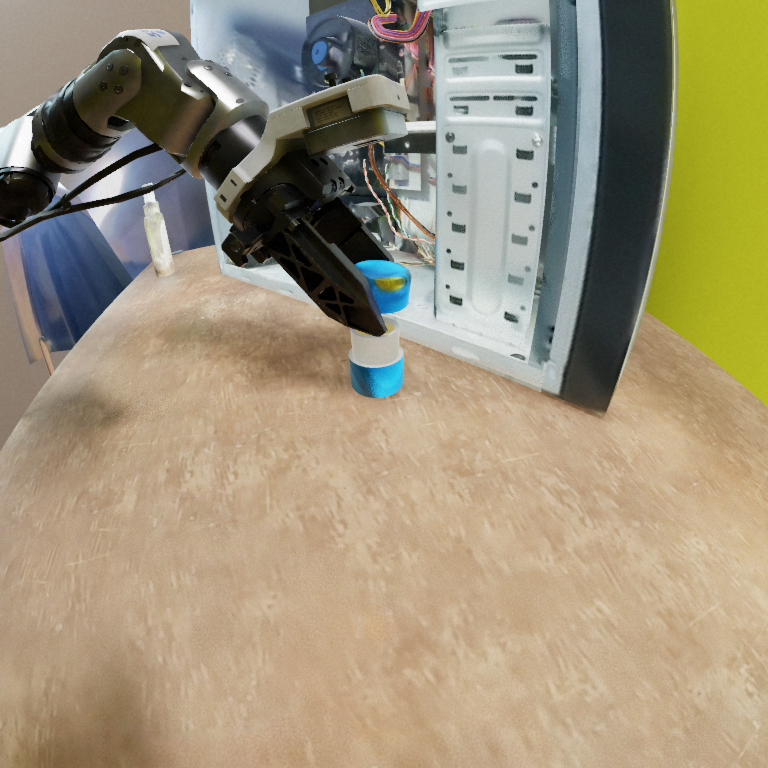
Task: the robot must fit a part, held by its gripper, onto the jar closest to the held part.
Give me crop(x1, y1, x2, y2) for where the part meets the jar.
crop(340, 240, 460, 360)
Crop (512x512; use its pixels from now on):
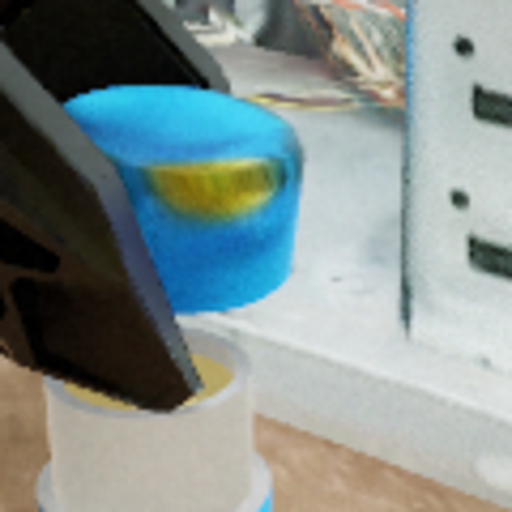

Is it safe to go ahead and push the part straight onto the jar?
No. Tilt the part's tail end 7° left and 2° away from the camera, pivoting on its leading end. Shift the part 2.8 mm left and 8.8 mm toward the camera. Then push it straight on.
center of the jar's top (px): [147, 369]
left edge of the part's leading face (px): [37, 251]
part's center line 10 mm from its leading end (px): [170, 189]
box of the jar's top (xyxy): [43, 324, 252, 418]
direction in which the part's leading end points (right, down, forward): [-0.09, 0.79, 0.61]
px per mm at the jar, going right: 7.7
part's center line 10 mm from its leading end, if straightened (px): [161, 187]
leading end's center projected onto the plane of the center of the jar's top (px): [167, 338]
